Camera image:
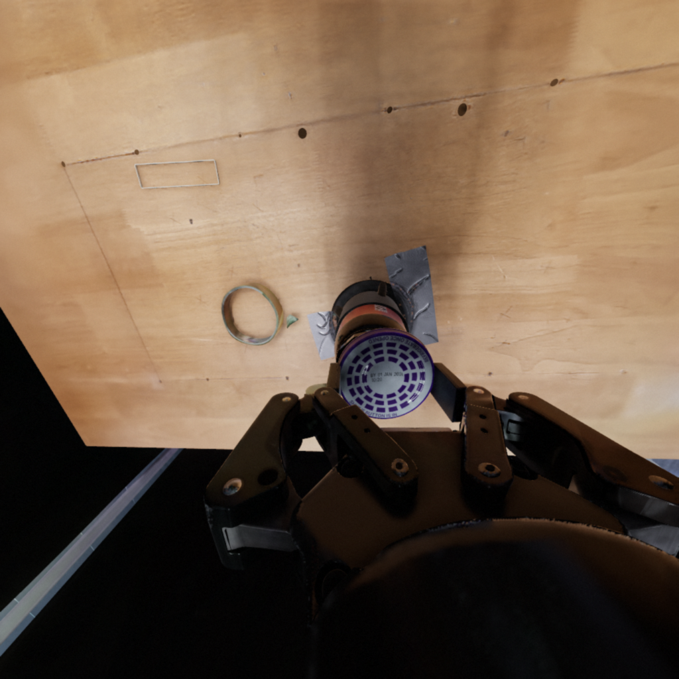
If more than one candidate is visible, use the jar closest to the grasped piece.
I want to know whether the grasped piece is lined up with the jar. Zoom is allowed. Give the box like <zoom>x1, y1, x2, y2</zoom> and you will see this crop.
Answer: <zoom>310, 270, 500, 460</zoom>
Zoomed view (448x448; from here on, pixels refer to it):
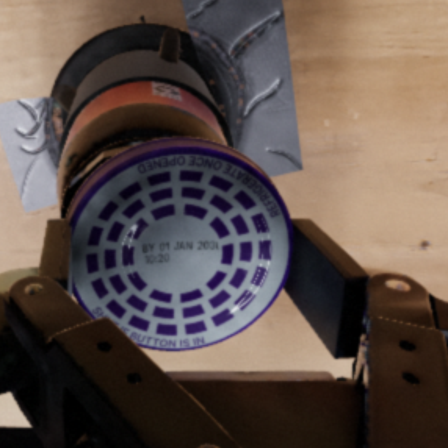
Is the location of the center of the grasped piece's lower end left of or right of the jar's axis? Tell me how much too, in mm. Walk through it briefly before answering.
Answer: Leading end at [173, 243], jar at [146, 231]
Gap along the axis ≈ 20.4 mm
Pushed straight on, it lands at [169, 213]
Its miss has a component of 24.3 px right
Scale that way ≈ 3.0 px/mm
Offset = 24.3 / 3.0 = 8.1 mm
Answer: 8.1 mm right
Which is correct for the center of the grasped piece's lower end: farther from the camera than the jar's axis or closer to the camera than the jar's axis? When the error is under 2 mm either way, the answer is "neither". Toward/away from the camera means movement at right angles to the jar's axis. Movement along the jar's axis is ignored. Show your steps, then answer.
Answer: Leading end at [173, 243], jar at [146, 231]
Gap along the axis ≈ 20.4 mm
Pushed straight on, it lands at [169, 213]
Its miss has a component of 16.3 px closer to the camera
Scale that way ≈ 2.64 px/mm
Offset = 16.3 / 2.64 = 6.2 mm
Answer: closer
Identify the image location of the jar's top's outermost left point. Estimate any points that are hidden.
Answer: [59, 237]
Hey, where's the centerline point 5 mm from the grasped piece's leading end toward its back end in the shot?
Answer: [176, 251]
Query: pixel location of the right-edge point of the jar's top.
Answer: [238, 224]
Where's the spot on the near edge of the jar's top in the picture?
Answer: [138, 148]
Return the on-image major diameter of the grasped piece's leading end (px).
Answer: 226
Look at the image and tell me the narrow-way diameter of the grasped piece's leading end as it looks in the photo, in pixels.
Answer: 199
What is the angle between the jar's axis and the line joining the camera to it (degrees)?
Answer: 28
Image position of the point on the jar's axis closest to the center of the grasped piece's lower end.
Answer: [148, 263]
